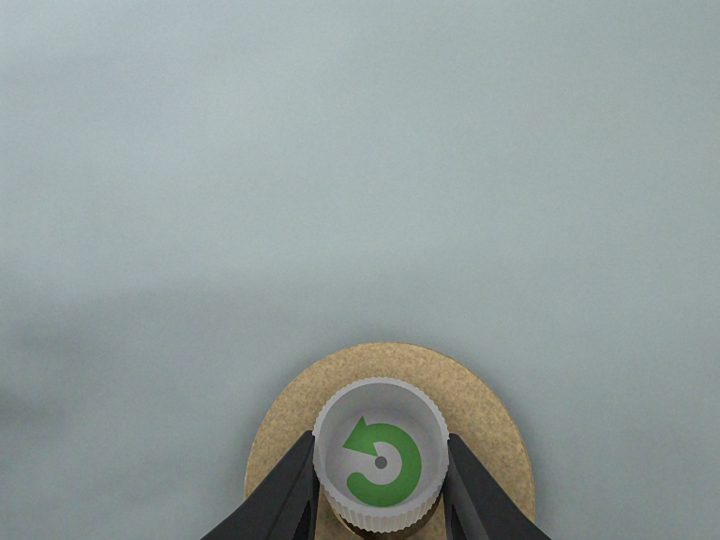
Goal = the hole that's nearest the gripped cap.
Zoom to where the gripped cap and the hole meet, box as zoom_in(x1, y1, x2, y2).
zoom_in(270, 310, 500, 540)
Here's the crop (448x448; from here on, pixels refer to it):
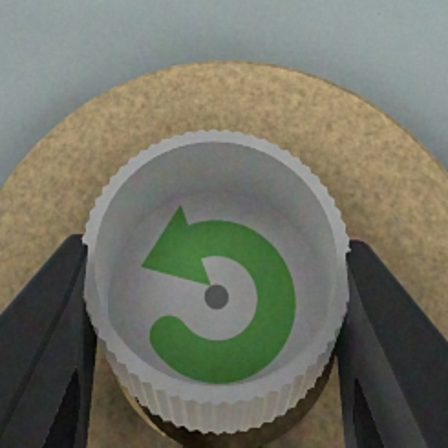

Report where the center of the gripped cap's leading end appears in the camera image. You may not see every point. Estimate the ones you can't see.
x=216, y=301

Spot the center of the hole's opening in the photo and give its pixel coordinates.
x=220, y=316

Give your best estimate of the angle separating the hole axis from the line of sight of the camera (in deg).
11 degrees

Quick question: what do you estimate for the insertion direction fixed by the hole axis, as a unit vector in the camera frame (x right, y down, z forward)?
[0.13, 0.56, 0.81]

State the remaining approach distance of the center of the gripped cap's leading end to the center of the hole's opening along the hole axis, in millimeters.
Hard to tell when looking along the axis: probably 0 to 11 mm. A side view would help.

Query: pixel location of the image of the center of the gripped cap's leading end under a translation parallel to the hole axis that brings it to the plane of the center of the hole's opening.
x=222, y=313

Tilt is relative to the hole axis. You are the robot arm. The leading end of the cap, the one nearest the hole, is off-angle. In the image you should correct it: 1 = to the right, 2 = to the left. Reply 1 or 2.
1

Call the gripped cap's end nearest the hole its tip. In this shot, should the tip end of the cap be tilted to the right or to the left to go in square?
It should be tilted to the right.

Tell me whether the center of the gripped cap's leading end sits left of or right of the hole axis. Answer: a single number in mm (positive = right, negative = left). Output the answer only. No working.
0.3

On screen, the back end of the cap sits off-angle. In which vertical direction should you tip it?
Down
